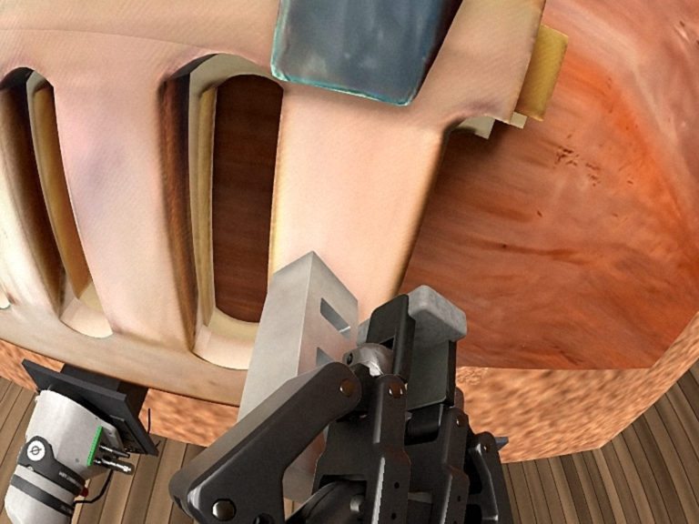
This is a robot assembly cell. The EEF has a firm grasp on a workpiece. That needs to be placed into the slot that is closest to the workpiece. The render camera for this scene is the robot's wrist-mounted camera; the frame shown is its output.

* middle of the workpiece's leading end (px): [377, 347]
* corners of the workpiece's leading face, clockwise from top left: [356, 324], [398, 348], [397, 369], [353, 346]
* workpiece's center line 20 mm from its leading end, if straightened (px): [415, 330]
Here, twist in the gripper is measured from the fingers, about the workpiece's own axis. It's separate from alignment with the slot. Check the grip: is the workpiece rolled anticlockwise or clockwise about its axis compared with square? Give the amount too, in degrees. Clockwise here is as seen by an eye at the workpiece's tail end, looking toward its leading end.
1.3 degrees anticlockwise
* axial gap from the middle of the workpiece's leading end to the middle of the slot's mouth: 0.0258 m
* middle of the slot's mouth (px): [334, 371]
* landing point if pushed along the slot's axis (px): [332, 366]
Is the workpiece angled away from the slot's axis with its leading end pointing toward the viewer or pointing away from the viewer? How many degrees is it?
20.5 degrees away
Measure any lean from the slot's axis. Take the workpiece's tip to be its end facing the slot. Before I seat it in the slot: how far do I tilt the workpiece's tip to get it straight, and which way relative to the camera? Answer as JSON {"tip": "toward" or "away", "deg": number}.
{"tip": "toward", "deg": 20.5}
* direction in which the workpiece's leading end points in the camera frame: [-0.61, 0.50, 0.61]
